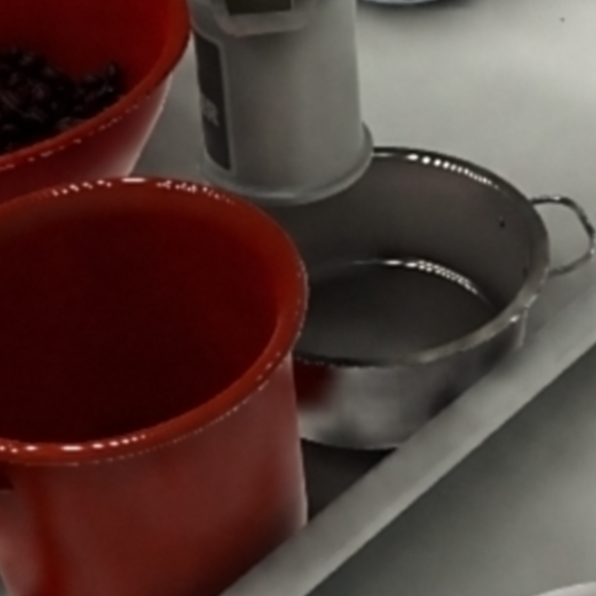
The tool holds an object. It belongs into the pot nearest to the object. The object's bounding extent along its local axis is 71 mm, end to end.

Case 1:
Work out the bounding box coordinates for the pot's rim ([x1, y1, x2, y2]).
[207, 153, 535, 356]

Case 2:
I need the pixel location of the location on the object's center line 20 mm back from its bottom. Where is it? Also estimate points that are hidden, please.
(279, 85)

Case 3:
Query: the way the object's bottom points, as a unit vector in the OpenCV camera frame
[0.07, 0.66, 0.75]

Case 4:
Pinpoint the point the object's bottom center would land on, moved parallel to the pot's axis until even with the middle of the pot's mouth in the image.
(292, 242)

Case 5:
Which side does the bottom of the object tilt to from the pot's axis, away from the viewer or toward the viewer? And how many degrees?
away, 0.6 degrees

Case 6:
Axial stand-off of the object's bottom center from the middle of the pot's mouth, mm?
28.3 mm

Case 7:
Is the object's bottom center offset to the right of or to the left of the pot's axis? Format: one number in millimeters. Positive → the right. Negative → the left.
-21.2

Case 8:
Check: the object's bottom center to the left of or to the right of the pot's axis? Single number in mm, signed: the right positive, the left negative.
-21.2

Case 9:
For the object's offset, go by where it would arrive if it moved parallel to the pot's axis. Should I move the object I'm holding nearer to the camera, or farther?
I should move it nearer.

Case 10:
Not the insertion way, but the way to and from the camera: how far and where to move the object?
3.8 mm closer to the camera

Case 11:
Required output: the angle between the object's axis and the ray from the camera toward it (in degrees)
56.7 degrees

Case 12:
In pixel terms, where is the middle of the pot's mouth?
(368, 245)

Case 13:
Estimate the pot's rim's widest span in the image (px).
329 px

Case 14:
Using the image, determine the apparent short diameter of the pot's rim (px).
201 px

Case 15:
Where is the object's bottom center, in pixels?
(284, 154)

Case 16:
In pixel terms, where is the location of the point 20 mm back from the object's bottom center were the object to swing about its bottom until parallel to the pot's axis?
(278, 85)
